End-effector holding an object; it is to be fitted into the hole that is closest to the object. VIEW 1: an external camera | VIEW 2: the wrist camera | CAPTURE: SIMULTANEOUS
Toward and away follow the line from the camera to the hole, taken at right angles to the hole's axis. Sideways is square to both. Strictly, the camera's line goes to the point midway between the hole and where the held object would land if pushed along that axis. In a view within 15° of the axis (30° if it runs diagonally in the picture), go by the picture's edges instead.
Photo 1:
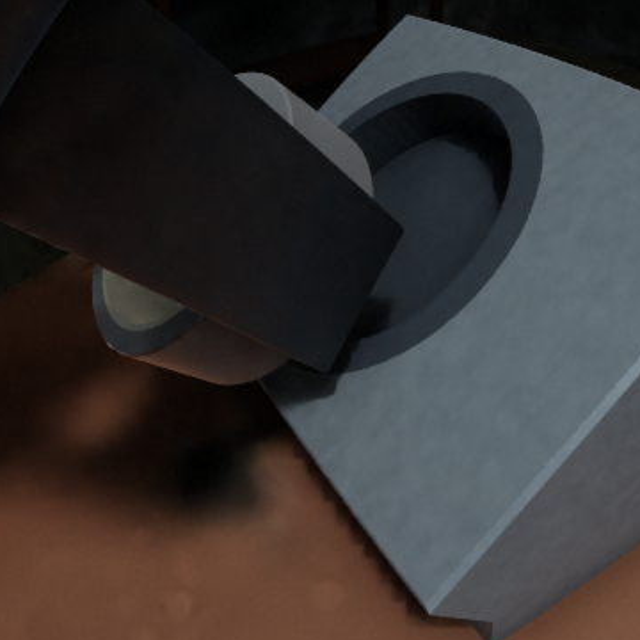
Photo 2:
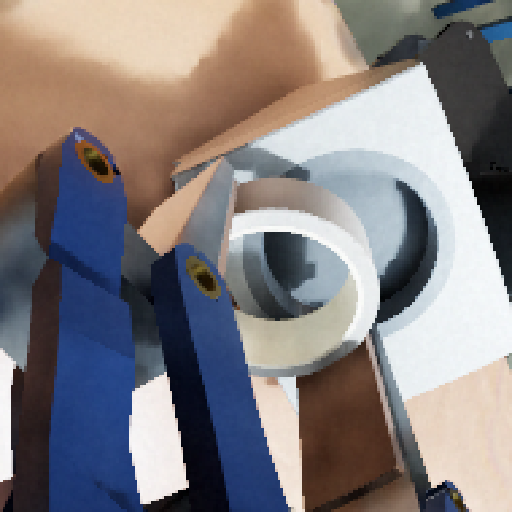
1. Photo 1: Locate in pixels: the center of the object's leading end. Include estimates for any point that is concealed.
(261, 249)

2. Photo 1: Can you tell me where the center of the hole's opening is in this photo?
(379, 207)

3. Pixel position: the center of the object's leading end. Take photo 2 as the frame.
(276, 261)

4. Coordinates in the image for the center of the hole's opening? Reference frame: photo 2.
(351, 254)

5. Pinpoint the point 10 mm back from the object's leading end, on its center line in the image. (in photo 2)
(275, 283)

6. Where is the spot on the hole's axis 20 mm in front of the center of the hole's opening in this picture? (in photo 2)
(359, 289)

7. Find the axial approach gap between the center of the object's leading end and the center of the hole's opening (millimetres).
7

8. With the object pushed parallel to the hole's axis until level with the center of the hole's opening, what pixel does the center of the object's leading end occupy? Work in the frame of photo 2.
(277, 250)

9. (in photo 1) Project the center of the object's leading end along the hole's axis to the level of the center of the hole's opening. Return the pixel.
(290, 267)

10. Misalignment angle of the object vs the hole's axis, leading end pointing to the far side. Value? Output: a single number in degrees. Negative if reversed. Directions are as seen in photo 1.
+5.4

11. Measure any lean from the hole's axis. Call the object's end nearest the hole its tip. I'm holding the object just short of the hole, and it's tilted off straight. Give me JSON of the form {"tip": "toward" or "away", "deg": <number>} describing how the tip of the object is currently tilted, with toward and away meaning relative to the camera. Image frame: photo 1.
{"tip": "away", "deg": 5.4}

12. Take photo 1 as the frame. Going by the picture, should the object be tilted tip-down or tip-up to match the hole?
tip-down

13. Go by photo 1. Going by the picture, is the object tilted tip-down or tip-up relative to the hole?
tip-up

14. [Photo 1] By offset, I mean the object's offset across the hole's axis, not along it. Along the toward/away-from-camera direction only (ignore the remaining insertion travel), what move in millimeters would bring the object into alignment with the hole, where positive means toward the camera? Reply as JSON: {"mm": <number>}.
{"mm": 10}

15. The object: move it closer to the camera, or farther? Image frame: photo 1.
Closer

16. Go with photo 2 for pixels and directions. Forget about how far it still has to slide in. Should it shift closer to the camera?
No

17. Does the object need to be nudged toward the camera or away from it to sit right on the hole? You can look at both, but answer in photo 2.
Away from it

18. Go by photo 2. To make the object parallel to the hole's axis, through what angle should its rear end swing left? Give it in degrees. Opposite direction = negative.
-1.0
